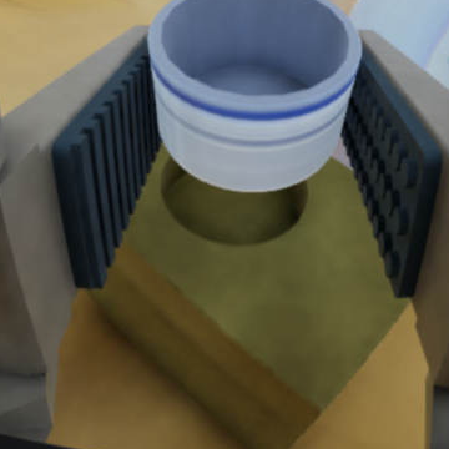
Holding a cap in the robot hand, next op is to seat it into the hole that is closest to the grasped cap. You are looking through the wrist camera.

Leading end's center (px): x=249, y=123
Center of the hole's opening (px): x=234, y=183
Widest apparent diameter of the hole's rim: 148 px
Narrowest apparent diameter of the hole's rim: 111 px
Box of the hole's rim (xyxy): [160, 132, 307, 245]
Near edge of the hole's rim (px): x=225, y=244
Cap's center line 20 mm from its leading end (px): x=255, y=35
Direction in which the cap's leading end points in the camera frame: [-0.04, 0.74, 0.68]
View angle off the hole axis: 41°
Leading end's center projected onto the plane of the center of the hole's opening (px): x=232, y=232
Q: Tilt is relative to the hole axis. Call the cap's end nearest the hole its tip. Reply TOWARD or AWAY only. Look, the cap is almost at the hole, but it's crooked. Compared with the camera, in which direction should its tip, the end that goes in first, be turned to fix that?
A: TOWARD
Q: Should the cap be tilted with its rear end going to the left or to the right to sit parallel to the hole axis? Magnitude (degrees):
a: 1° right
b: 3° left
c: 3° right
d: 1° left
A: c
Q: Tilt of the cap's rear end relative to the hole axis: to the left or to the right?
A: Left
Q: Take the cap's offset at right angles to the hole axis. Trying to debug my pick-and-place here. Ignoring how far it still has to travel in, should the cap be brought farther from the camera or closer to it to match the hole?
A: Farther
